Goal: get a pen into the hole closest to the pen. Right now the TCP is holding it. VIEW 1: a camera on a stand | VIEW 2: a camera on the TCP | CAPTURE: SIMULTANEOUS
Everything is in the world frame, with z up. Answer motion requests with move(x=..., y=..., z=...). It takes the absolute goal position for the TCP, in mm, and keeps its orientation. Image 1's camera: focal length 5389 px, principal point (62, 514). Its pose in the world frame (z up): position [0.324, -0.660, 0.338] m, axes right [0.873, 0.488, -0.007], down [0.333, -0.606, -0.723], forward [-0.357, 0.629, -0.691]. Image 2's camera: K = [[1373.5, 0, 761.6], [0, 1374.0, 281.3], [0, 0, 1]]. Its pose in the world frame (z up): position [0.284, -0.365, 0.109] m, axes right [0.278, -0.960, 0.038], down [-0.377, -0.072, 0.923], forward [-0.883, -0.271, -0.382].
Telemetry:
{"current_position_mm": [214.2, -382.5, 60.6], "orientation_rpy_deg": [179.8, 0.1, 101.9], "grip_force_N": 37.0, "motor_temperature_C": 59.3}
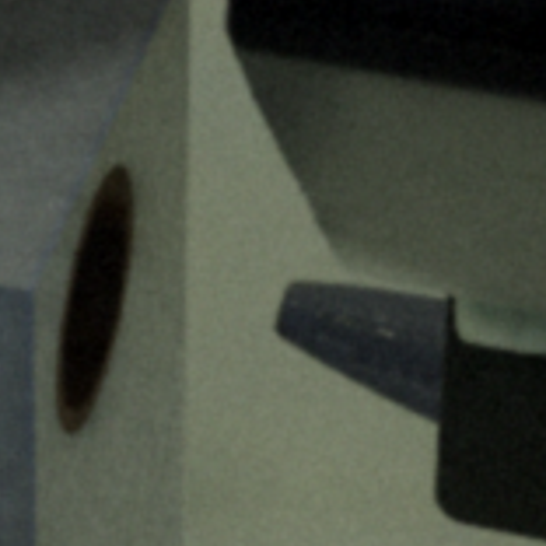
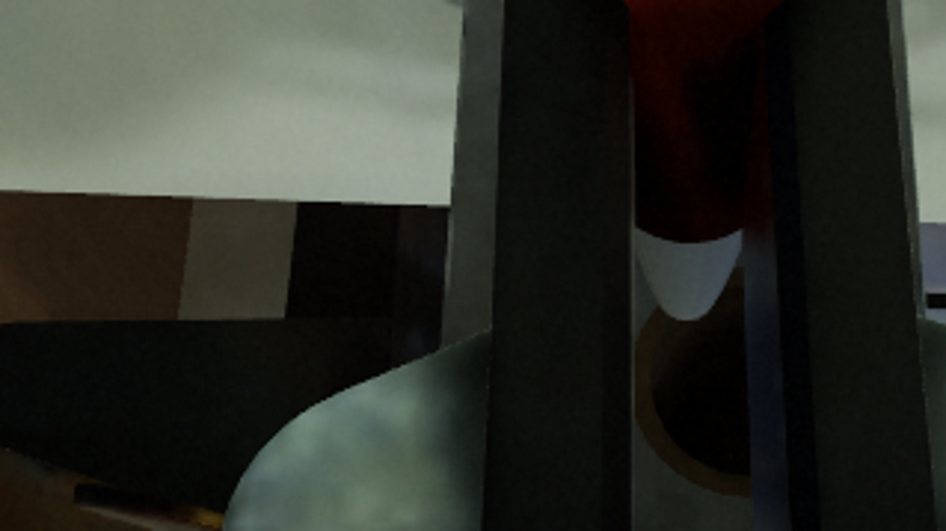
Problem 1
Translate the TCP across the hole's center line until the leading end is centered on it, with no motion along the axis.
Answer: move(x=215.4, y=-387.9, z=62.8)
